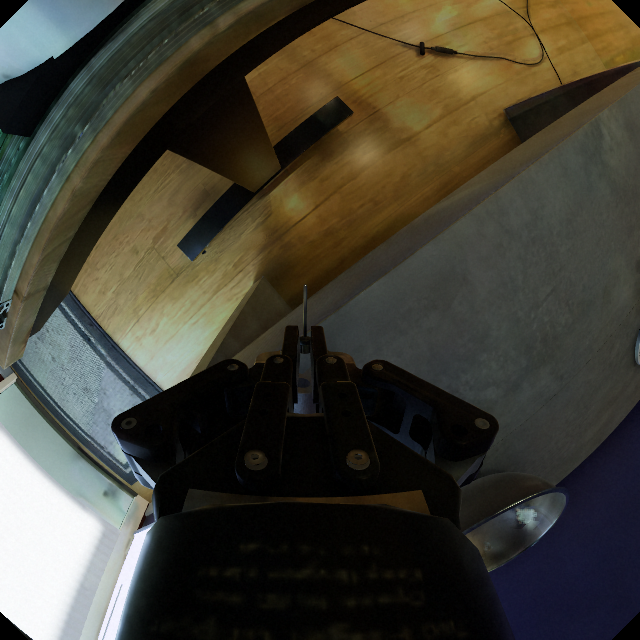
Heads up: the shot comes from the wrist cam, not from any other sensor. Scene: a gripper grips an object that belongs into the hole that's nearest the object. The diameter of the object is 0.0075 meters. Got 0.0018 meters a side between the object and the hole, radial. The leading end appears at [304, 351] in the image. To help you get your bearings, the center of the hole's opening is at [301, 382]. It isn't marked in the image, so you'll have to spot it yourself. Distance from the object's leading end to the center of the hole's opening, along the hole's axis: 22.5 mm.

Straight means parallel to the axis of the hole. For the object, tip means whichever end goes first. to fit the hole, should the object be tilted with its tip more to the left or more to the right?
left
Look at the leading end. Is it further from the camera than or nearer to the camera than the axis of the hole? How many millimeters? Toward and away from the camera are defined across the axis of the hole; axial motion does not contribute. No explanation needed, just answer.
nearer, 3.2 mm
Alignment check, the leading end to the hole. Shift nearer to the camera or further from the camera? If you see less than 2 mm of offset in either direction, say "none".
further
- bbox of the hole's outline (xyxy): [292, 378, 310, 387]
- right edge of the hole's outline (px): [310, 383]
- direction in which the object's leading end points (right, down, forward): [-0.03, 0.94, 0.35]
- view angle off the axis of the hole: 59 degrees
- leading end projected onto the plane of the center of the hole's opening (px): [300, 385]
